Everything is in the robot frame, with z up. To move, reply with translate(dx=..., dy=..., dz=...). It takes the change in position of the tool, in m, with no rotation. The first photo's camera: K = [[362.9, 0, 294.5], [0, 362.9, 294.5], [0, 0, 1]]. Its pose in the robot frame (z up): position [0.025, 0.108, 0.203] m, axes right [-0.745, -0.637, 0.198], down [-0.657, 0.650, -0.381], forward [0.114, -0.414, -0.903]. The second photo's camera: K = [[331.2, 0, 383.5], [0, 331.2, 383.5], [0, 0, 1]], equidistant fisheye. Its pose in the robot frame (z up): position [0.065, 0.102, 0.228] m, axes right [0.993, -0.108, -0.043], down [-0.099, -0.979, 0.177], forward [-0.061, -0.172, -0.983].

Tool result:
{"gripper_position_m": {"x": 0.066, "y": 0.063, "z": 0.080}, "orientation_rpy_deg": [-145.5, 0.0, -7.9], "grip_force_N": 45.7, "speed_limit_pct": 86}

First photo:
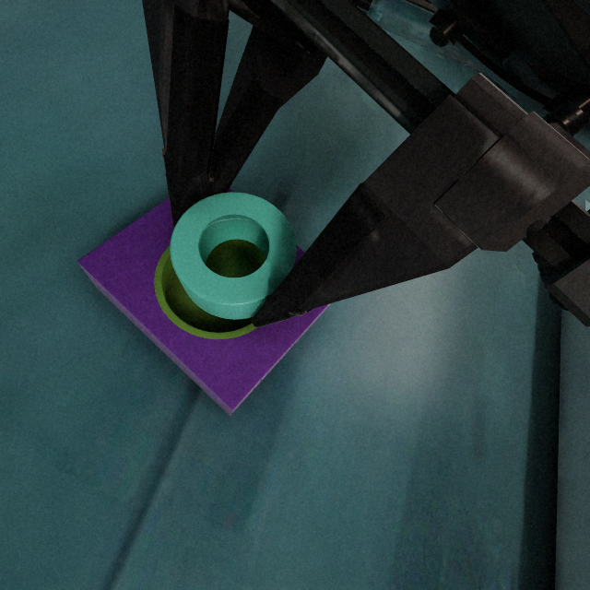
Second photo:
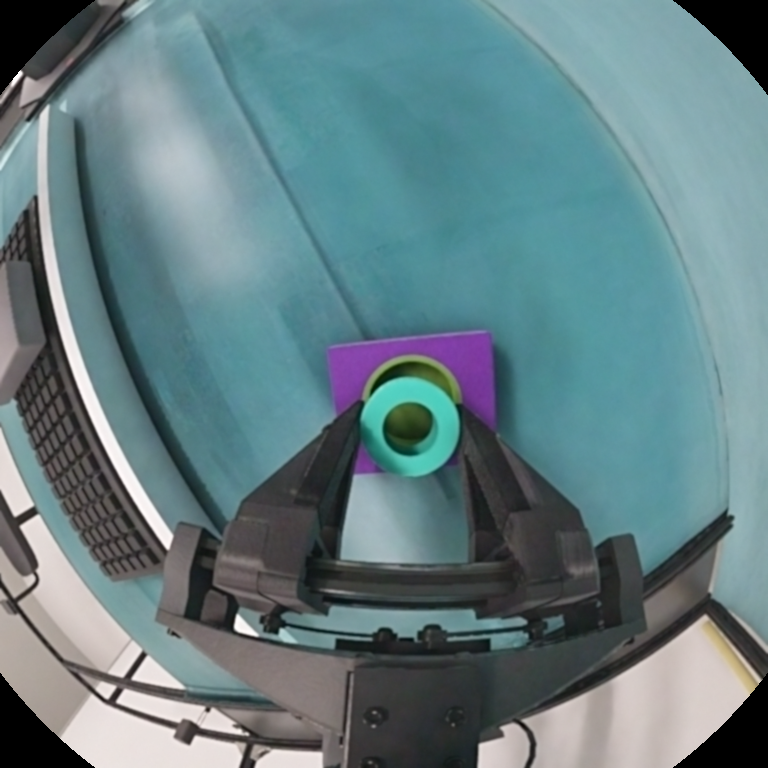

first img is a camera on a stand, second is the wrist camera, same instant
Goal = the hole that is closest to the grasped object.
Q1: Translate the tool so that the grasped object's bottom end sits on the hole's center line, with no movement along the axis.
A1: translate(dx=0.003, dy=0.006, dz=0.000)
